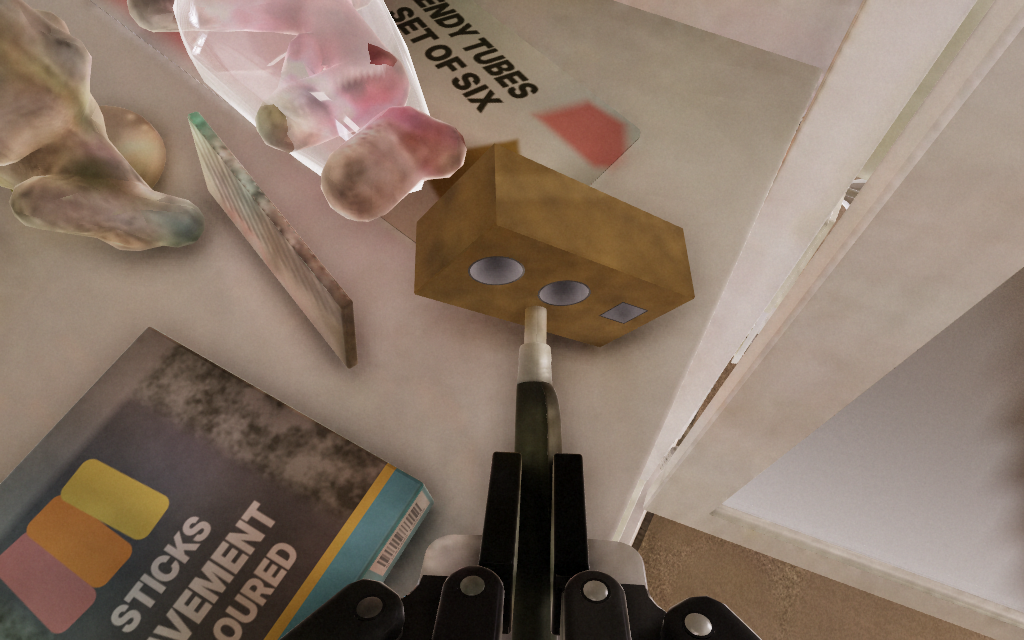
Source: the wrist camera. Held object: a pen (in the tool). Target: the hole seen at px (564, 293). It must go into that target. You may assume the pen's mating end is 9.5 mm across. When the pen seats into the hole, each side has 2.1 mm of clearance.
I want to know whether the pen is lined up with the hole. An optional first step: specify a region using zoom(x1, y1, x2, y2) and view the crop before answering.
zoom(410, 250, 610, 450)
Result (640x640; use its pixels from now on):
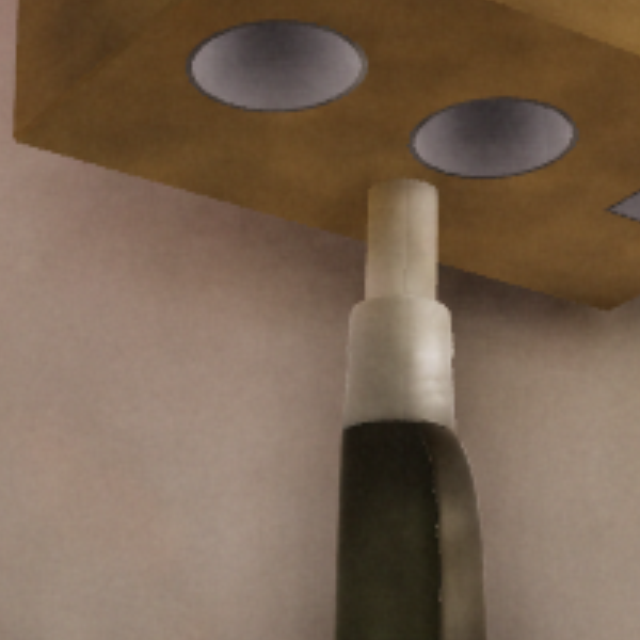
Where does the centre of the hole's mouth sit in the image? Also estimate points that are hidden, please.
(493, 139)
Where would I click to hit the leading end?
(403, 189)
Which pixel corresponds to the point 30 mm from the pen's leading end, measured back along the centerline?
(400, 524)
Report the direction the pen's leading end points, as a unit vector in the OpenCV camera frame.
[0.02, -0.94, 0.35]
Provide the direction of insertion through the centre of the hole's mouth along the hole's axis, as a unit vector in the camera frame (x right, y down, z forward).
[-0.03, -0.90, 0.44]
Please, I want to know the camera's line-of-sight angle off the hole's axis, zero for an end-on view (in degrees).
62°
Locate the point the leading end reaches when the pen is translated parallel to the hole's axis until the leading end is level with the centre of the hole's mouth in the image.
(401, 166)
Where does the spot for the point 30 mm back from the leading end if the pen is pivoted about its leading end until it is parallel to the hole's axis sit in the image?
(421, 513)
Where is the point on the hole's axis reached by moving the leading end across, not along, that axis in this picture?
(494, 162)
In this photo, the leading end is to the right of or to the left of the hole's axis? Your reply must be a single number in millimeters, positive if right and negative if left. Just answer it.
-8.2
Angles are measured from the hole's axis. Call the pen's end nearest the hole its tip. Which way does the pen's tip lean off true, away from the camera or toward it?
Toward
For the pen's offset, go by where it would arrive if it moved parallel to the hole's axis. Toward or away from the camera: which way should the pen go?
Toward the camera
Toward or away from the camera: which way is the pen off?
Away from the camera
